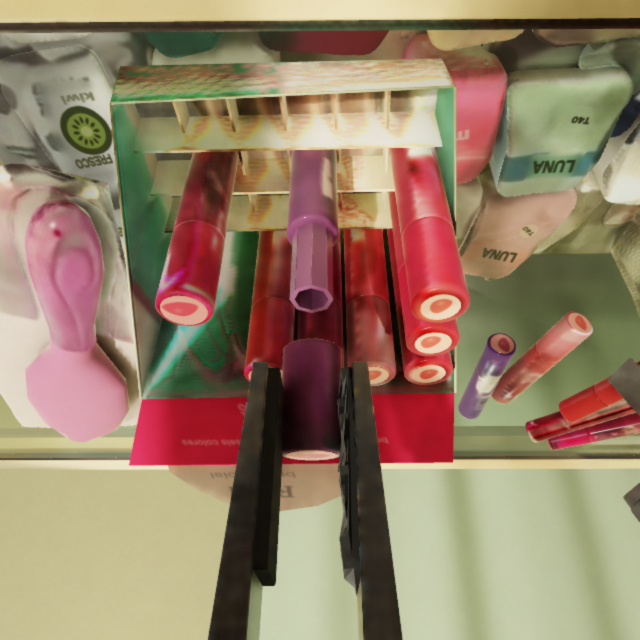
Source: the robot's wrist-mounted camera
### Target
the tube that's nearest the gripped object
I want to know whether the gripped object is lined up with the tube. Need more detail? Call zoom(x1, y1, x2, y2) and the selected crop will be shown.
zoom(200, 240, 430, 470)
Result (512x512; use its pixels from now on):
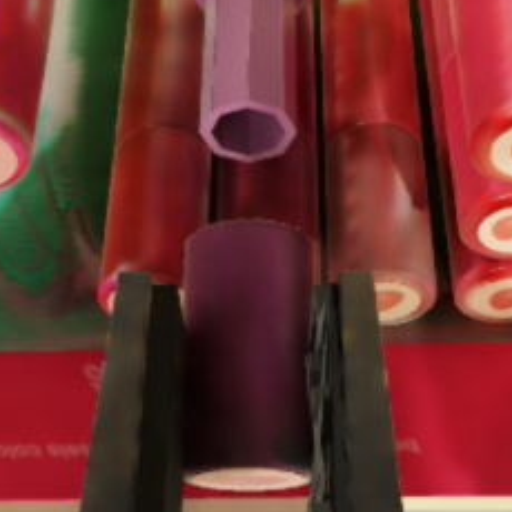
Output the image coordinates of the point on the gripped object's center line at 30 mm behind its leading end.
(248, 478)
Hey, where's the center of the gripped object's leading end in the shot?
(250, 243)
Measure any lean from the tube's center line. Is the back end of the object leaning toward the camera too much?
No
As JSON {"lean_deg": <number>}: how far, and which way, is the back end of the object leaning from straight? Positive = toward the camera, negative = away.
{"lean_deg": -12}
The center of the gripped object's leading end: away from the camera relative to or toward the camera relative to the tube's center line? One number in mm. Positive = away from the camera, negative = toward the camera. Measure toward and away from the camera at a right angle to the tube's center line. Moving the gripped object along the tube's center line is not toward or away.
6
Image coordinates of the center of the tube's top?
(248, 132)
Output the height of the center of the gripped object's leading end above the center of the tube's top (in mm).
13 mm
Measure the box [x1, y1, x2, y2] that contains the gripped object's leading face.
[184, 217, 315, 266]
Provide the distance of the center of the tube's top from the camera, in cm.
15.0 cm
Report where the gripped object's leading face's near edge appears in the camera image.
(250, 217)
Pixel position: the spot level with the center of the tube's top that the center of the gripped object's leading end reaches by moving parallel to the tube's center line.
(251, 162)
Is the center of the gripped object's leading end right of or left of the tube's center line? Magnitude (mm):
Right, 1 mm
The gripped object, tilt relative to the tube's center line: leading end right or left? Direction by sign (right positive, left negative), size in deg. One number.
0
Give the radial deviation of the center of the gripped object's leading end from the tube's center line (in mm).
6 mm
